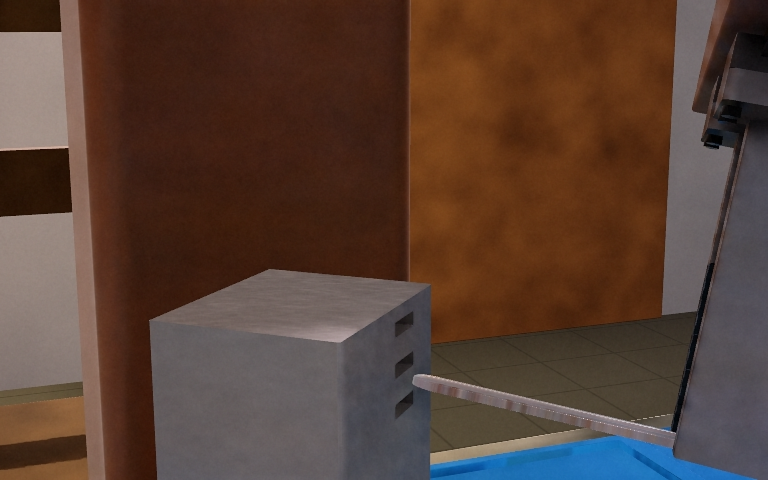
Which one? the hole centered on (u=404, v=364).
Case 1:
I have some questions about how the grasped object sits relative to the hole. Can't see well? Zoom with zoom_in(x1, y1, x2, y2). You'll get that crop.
zoom_in(370, 260, 580, 470)
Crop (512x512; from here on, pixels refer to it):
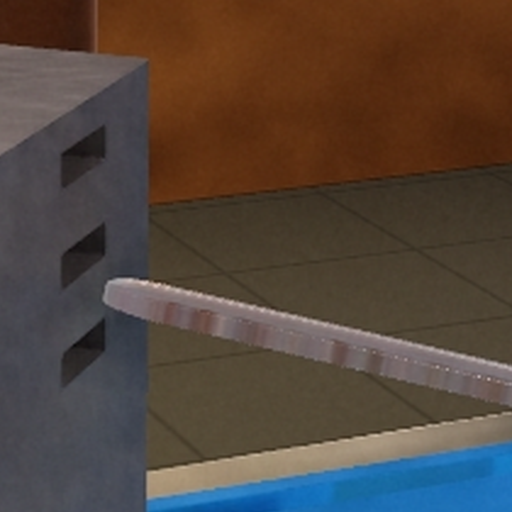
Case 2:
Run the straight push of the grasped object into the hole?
Not yet. Tilt the grasped object's rear end 6 degrees toward the top of the picture and 9 degrees nearer to the camera, pivoting on its leading end. Twist it 11 degrees anticlockwise, as seen from its rear end. Move the grasped object 2.9 mm toward the top of the picture and 2.3 mm nearer to the camera. Then slide it straight in.
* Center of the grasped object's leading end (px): (105, 289)
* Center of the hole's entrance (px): (84, 255)
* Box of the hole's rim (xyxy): [61, 220, 105, 290]
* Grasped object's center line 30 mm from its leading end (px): (417, 362)
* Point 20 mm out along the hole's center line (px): (287, 280)
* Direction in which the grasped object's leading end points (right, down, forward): [-0.95, -0.19, 0.23]
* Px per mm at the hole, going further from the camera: 3.7
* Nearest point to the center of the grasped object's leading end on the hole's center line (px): (101, 257)
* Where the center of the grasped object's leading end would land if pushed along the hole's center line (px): (88, 287)
